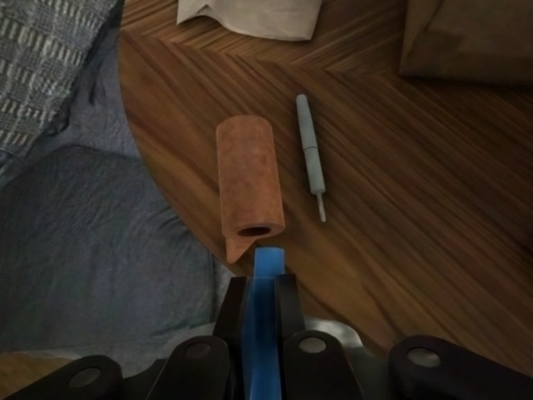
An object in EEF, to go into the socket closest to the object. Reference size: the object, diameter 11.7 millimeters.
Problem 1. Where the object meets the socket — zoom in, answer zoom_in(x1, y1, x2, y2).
zoom_in(180, 160, 410, 390)
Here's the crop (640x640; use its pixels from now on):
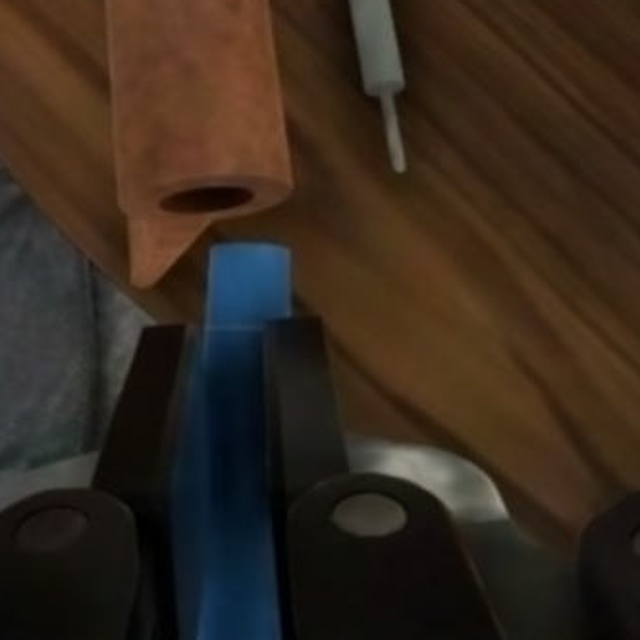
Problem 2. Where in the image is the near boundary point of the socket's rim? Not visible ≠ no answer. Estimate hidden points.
[204, 187]
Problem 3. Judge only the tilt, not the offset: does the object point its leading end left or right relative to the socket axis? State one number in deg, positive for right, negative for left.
+8
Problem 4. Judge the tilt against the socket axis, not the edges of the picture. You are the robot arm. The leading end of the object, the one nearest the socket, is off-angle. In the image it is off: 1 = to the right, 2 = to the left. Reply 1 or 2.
1
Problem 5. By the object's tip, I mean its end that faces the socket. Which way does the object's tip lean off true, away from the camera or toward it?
Toward
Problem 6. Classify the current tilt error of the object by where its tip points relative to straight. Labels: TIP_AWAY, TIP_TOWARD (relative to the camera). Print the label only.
TIP_TOWARD
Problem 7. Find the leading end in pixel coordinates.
[249, 248]
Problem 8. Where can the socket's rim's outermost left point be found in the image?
[157, 206]
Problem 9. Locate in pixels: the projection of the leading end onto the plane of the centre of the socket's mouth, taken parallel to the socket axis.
[243, 190]
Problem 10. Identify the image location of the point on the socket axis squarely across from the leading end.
[212, 256]
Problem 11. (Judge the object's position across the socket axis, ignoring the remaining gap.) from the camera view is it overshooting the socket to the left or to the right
to the right
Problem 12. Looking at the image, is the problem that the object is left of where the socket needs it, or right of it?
It's right of it.
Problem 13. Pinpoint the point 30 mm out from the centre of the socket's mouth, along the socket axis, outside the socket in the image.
[230, 433]
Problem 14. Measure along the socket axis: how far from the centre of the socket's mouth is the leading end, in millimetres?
7.8 mm
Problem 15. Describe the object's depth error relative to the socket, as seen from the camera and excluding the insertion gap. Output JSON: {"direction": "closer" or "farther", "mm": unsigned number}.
{"direction": "closer", "mm": 3.0}
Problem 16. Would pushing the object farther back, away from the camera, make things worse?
No
